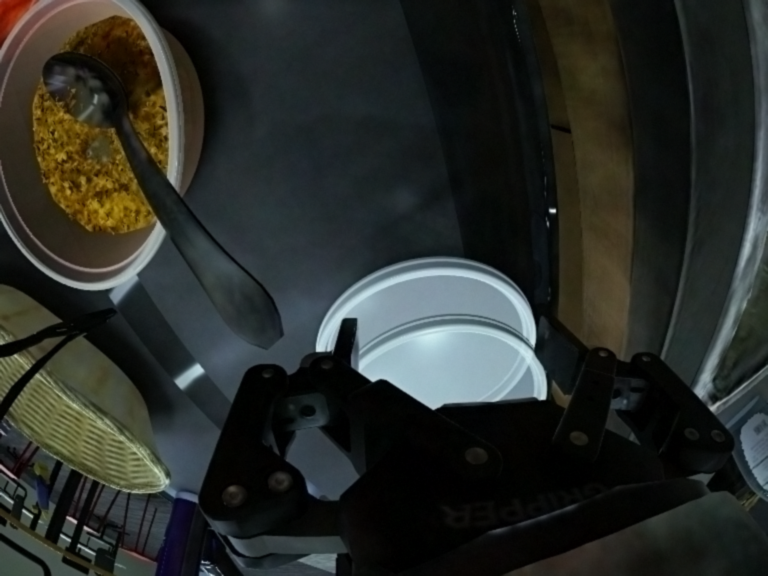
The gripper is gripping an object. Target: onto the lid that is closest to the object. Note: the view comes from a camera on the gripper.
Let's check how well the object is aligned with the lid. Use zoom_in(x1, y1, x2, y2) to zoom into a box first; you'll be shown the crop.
zoom_in(190, 150, 590, 550)
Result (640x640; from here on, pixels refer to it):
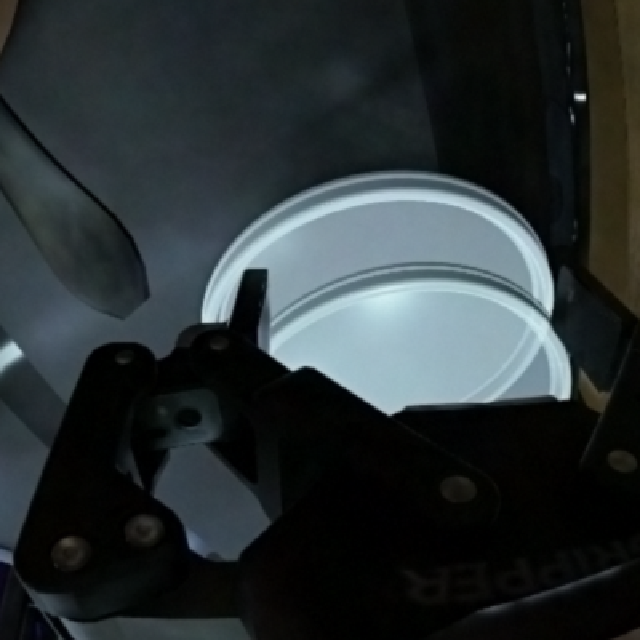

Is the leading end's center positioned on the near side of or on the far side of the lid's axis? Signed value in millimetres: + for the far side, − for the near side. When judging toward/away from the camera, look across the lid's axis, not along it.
24.5

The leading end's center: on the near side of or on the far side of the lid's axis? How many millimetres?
Far side, 24.5 mm

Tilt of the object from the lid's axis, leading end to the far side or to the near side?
Far side

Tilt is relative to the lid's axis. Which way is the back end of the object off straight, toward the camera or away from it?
Toward the camera, by 10°.
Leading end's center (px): [403, 415]
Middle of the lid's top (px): [385, 346]
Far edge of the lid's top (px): [405, 441]
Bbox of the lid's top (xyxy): [203, 189, 555, 446]
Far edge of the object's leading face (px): [422, 510]
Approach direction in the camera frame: [-0.05, -0.54, 0.84]
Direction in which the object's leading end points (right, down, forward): [-0.02, -0.40, 0.92]
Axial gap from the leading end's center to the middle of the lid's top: 11.4 mm
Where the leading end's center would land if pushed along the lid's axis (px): [397, 390]
